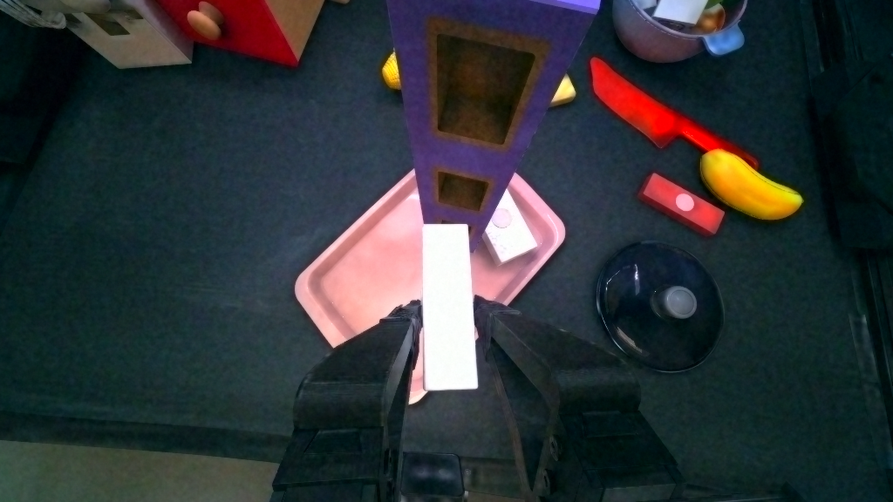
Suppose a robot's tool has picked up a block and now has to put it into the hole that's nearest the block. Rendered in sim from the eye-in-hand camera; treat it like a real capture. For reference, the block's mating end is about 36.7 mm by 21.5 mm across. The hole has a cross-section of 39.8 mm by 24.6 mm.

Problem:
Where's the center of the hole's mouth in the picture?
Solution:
(460, 193)
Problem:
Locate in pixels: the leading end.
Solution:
(443, 238)
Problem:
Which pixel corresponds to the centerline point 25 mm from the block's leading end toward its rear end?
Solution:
(445, 285)
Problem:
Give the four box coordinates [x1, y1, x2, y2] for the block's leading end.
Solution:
[422, 223, 468, 251]
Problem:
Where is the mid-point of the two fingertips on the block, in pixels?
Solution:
(445, 304)
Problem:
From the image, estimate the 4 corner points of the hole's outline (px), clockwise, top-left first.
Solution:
(438, 170), (489, 182), (478, 211), (438, 202)
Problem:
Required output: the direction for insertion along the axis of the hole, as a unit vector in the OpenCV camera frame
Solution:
[0.23, -0.95, 0.21]
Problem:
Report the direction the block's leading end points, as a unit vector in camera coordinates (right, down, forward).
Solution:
[-0.03, -0.94, 0.35]
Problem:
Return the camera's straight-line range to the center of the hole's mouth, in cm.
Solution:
16.6 cm
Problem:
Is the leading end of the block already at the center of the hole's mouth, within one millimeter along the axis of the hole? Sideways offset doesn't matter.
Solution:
no
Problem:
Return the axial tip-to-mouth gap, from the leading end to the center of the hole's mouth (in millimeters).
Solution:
26
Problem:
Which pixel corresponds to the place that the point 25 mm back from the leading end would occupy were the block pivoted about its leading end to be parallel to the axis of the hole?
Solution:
(431, 285)
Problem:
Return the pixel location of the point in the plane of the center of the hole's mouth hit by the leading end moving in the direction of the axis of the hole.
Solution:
(454, 193)
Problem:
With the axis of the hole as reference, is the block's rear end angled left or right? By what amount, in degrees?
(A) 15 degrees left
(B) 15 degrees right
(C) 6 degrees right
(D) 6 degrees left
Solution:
B
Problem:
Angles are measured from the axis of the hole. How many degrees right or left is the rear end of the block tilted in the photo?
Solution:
15° right.
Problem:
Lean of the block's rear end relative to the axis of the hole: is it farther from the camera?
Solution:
no
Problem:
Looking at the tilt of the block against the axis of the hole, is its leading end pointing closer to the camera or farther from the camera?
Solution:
farther
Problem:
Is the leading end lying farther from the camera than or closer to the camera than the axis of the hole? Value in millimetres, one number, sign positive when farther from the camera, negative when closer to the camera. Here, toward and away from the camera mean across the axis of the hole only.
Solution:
2
